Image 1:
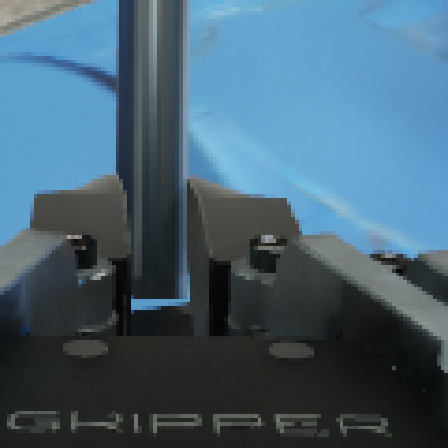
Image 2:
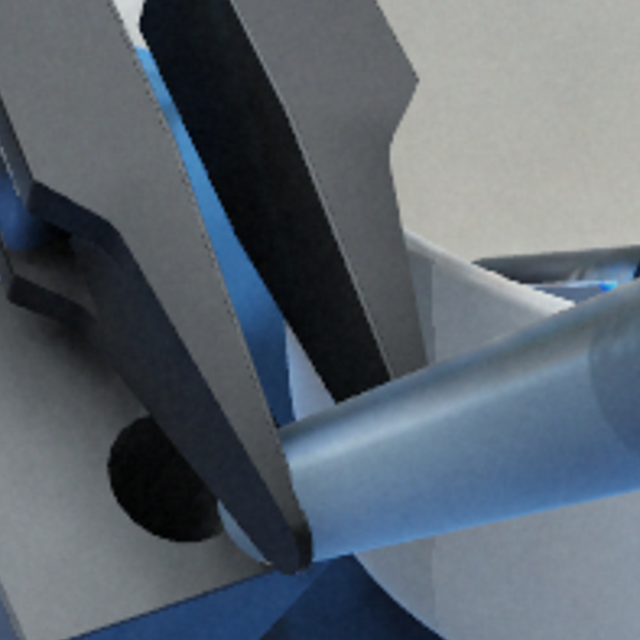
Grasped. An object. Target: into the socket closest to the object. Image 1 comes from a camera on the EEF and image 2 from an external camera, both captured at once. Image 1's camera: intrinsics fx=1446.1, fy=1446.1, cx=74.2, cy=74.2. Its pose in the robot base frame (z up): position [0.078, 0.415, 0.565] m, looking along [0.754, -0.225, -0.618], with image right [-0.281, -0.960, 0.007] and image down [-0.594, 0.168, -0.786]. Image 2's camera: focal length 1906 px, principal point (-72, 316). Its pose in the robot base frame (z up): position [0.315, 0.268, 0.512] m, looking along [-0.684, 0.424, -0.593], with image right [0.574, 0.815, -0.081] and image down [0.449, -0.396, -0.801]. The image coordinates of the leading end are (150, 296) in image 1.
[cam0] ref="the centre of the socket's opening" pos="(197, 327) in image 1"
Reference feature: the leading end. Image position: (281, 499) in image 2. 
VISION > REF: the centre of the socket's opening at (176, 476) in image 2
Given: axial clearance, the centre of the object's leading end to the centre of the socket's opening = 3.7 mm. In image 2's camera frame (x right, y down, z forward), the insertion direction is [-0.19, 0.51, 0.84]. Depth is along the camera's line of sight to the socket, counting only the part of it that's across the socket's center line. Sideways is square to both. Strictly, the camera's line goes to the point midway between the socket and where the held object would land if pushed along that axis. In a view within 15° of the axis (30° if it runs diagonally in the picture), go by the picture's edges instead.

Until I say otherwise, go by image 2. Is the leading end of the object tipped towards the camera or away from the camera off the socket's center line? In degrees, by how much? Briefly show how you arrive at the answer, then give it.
Leading end at (281, 499)
50 mm back along its center line: (547, 415)
If it were straight, that would be at (543, 176)
The difference has a component of 163.8 px towards the camera
At about 11.69 px/mm, that's 163.8 / 11.69 = 14.0 mm
Its rear end leans asin(14.0 / 50) = 16° that way, so its leading end points away from the camera
Answer: 16° away

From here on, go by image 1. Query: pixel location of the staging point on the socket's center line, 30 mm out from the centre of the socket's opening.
(176, 139)

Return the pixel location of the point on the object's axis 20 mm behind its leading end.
(151, 169)

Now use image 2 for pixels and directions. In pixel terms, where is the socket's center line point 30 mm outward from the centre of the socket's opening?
(294, 305)

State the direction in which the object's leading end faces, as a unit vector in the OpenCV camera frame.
[-0.15, 0.20, 0.97]

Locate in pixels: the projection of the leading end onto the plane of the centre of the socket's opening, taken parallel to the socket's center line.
(266, 517)

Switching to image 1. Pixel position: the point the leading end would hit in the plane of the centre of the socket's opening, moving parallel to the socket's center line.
(152, 318)

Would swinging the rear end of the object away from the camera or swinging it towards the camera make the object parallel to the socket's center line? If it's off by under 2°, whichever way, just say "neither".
towards

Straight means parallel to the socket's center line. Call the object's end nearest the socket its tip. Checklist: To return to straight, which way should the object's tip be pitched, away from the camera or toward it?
The tip should be pitched 18° away from the camera.

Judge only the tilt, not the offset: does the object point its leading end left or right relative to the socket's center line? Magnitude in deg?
7° left
